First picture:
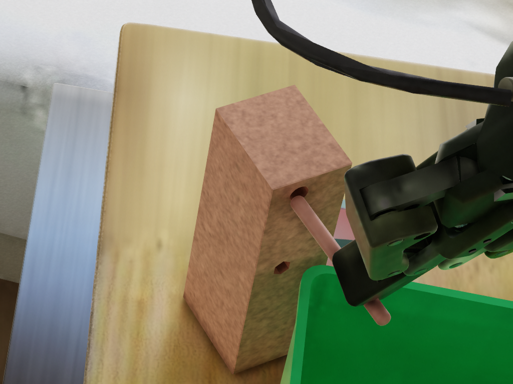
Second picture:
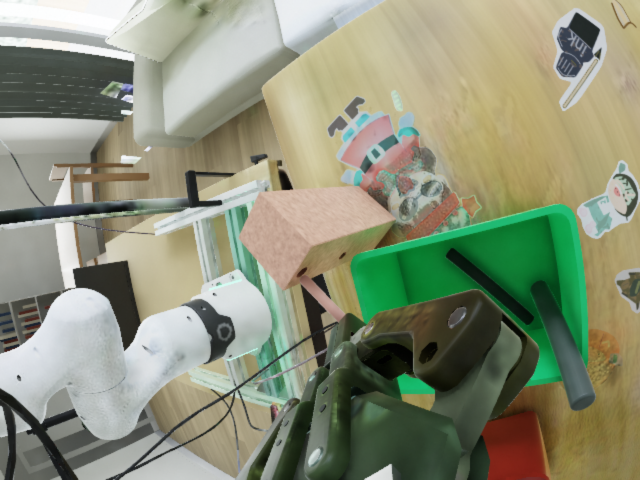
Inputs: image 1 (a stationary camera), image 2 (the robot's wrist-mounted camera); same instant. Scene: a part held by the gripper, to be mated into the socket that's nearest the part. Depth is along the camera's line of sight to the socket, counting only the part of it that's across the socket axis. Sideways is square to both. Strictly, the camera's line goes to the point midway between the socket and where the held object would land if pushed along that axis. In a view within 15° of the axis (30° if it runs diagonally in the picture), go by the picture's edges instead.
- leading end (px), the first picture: (295, 199)
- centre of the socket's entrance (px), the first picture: (299, 194)
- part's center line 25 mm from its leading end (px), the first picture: (328, 244)
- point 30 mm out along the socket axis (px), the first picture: (338, 249)
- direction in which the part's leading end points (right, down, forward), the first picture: [-0.50, -0.69, 0.52]
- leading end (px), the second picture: (301, 277)
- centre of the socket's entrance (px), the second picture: (301, 272)
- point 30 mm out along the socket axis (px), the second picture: (337, 310)
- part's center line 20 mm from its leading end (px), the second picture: (325, 301)
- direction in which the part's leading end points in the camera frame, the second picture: [-0.68, -0.65, 0.35]
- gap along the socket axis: 1.5 mm
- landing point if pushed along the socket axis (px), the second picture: (300, 275)
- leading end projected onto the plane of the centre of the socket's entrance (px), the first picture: (293, 196)
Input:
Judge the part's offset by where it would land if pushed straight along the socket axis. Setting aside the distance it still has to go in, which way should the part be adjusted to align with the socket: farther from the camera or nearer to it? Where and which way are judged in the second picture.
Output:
Nearer
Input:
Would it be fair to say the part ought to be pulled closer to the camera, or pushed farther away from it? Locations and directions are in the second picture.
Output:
pulled
